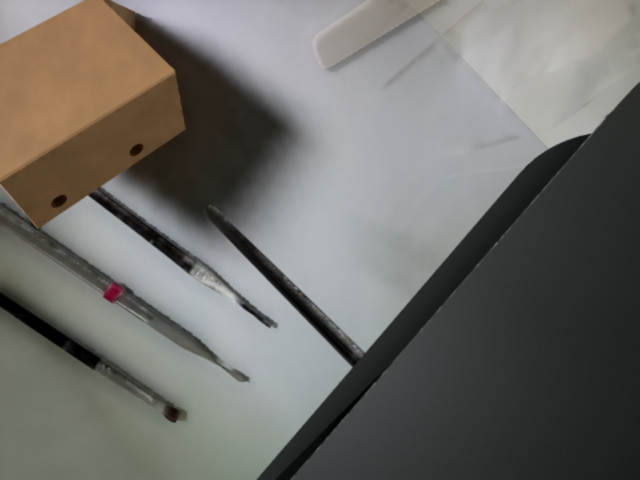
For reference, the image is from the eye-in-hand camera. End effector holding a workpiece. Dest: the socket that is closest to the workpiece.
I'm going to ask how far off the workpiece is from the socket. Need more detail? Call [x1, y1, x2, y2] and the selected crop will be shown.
[90, 60, 310, 280]
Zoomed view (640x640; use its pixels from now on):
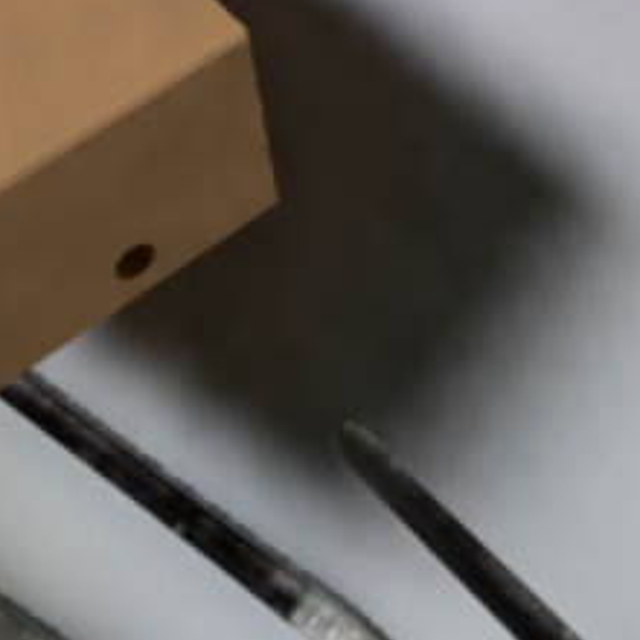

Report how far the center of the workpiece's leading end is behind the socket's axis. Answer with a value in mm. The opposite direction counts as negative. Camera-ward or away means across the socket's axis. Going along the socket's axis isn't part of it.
-9.2

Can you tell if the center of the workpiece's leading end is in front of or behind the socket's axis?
In front

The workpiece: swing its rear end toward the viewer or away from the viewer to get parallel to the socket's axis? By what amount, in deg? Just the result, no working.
Away, 11°
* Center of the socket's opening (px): [135, 261]
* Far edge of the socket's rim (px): [144, 270]
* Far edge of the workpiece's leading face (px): [347, 438]
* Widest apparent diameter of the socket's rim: 48 px
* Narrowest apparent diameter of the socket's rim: 26 px
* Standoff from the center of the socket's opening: 34.6 mm
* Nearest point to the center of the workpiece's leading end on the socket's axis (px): [341, 476]
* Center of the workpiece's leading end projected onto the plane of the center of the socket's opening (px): [123, 207]
